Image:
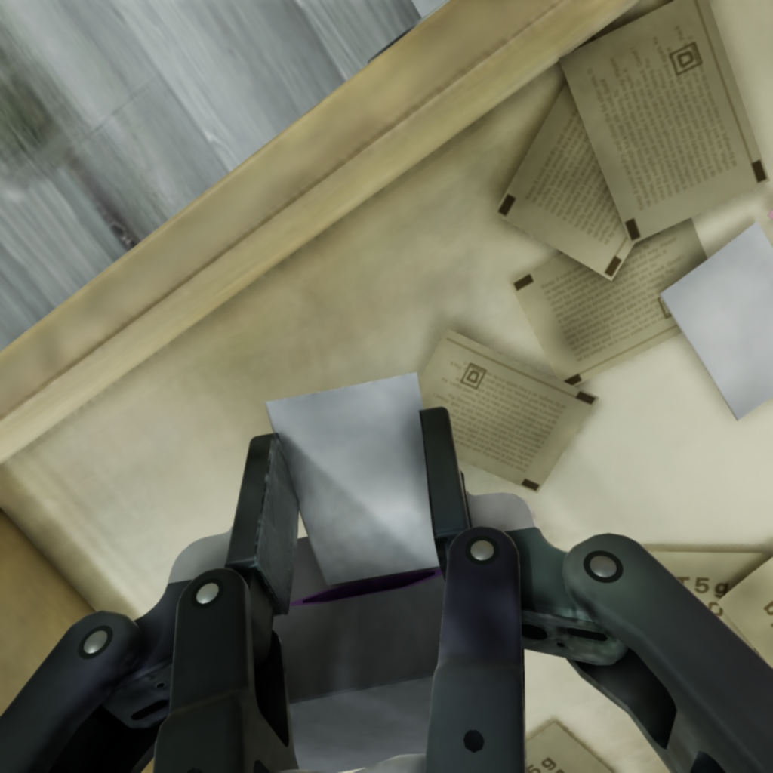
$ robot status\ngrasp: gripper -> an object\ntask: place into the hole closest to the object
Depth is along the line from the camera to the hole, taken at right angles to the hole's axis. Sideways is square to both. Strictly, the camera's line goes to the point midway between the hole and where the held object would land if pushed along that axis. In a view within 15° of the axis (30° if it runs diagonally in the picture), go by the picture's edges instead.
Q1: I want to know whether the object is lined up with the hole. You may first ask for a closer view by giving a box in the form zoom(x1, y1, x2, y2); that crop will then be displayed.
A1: zoom(190, 280, 570, 660)
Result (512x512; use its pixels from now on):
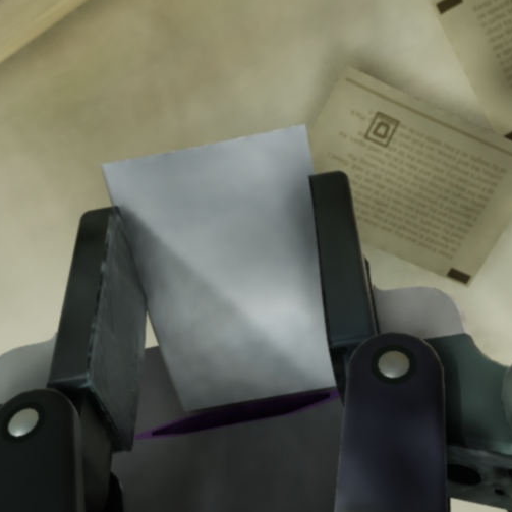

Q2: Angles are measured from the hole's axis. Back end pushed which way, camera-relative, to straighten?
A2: Toward the camera.

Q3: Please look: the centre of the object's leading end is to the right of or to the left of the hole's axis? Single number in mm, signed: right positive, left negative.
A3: 7

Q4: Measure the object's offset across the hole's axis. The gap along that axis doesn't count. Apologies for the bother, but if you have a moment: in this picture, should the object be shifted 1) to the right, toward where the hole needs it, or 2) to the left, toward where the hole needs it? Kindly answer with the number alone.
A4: 2

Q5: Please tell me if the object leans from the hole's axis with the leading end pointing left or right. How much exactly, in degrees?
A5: 6° left
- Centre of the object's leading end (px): (271, 398)
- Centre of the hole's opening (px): (239, 414)
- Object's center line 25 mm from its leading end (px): (242, 299)
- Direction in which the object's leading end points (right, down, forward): [0.23, 0.90, 0.36]
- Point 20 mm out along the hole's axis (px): (211, 356)

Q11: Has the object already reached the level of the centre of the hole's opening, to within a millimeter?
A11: Yes
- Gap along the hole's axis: 1 mm
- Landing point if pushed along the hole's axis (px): (272, 400)
